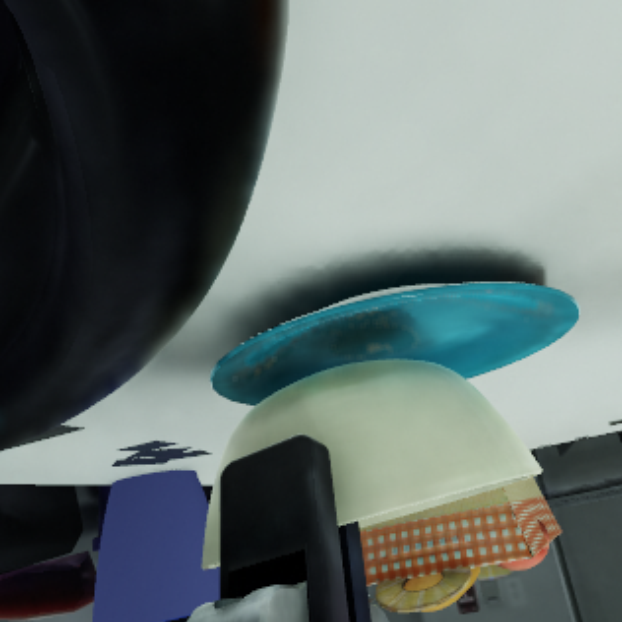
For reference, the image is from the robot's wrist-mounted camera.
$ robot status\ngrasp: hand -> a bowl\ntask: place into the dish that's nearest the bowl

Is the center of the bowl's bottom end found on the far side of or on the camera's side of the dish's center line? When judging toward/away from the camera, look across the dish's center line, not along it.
camera's side
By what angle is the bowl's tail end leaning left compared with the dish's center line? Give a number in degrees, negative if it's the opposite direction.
-5
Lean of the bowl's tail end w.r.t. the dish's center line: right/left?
right
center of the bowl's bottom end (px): (339, 381)
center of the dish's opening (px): (397, 361)
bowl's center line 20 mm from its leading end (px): (359, 456)
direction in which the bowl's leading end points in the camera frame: [-0.26, -0.91, 0.32]
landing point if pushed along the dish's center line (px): (336, 366)
